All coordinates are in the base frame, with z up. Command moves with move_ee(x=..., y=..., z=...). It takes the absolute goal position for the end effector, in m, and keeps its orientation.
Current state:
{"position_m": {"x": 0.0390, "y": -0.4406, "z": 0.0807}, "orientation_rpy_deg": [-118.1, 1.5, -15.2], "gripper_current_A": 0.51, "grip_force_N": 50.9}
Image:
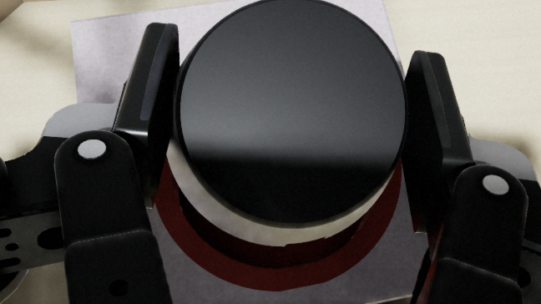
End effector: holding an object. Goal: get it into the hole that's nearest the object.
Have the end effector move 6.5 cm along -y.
move_ee(x=0.0390, y=-0.5056, z=0.0807)
